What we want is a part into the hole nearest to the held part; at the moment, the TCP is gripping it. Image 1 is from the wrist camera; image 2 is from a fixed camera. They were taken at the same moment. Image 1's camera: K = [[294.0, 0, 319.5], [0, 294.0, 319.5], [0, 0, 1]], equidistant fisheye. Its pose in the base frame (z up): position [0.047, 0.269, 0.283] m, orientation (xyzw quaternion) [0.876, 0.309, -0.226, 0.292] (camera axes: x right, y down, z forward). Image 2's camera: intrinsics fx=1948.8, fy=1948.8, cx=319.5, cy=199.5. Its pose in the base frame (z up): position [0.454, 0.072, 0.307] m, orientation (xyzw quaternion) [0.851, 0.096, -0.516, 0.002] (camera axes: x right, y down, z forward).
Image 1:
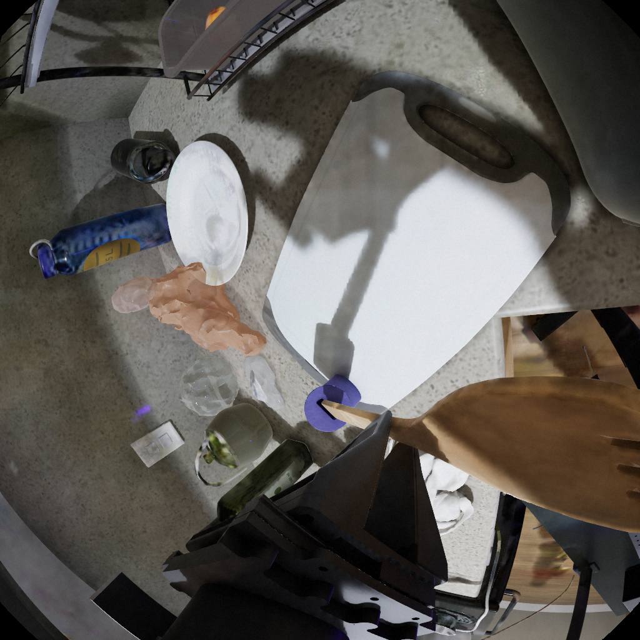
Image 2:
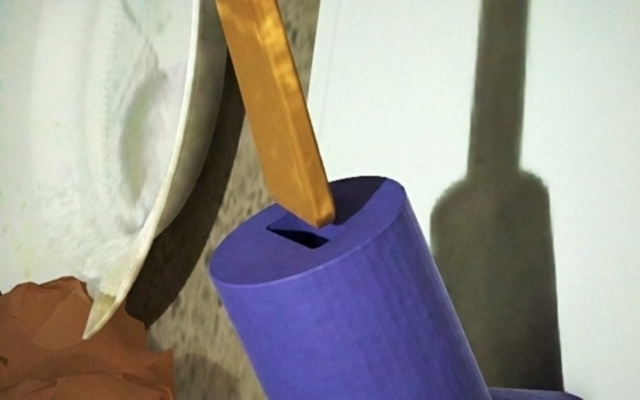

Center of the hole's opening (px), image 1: [328, 408]
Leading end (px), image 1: [330, 408]
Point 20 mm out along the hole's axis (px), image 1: [328, 408]
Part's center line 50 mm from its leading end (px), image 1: [342, 413]
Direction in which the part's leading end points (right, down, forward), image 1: [-0.18, 0.22, 0.96]
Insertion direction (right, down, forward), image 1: [0.00, 0.31, 0.95]
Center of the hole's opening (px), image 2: [305, 228]
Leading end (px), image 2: [304, 211]
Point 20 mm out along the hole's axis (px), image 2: [273, 154]
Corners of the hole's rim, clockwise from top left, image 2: [263, 228], [297, 208], [349, 228], [314, 250]
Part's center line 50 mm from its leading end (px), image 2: [250, 22]
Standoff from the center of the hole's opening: 4 mm
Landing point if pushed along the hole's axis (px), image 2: [311, 227]
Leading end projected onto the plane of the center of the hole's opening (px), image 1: [329, 408]

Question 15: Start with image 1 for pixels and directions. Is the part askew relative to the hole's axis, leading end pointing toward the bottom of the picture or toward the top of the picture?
Up

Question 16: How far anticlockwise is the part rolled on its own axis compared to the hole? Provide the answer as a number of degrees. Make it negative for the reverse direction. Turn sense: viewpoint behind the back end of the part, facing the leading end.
+0.4

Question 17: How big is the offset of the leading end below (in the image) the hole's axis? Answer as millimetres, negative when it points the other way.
+1

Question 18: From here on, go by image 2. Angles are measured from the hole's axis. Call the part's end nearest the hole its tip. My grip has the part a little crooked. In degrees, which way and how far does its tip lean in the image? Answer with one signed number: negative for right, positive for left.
6.7°
